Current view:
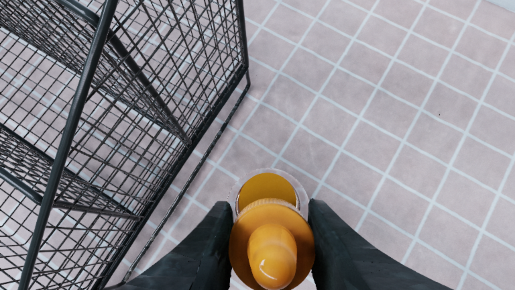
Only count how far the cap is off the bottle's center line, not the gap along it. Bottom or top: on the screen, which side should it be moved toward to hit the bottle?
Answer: top
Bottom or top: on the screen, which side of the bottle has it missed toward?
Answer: bottom
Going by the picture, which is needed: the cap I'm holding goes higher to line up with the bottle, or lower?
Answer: higher
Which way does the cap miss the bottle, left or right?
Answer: right
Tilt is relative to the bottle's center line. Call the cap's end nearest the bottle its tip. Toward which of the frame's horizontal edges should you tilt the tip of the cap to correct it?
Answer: Toward the bottom edge
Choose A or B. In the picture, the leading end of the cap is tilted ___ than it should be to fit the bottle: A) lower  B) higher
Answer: B
